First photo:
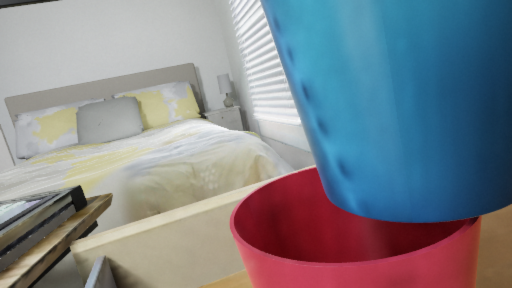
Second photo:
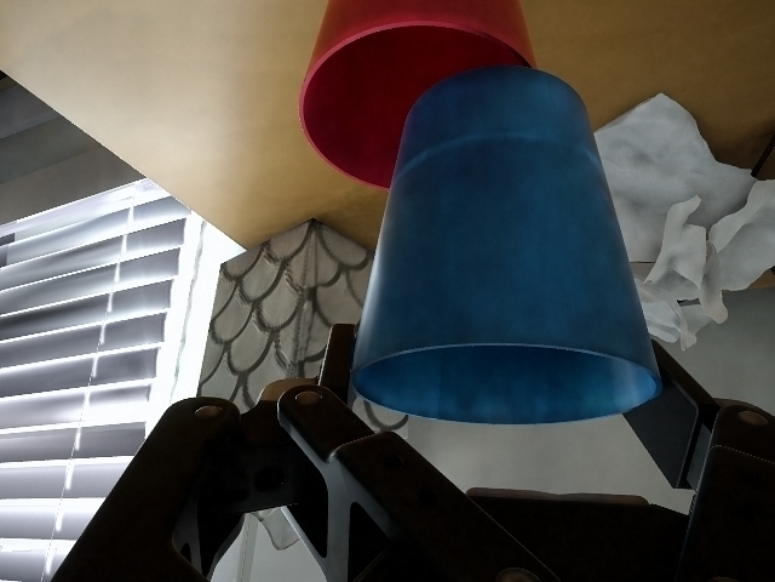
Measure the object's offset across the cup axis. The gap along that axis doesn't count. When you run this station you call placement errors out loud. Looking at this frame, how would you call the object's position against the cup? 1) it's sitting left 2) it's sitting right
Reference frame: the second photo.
2
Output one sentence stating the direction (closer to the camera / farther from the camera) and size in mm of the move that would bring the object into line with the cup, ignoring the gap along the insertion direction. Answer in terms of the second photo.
Move it 3.2 mm closer to the camera.
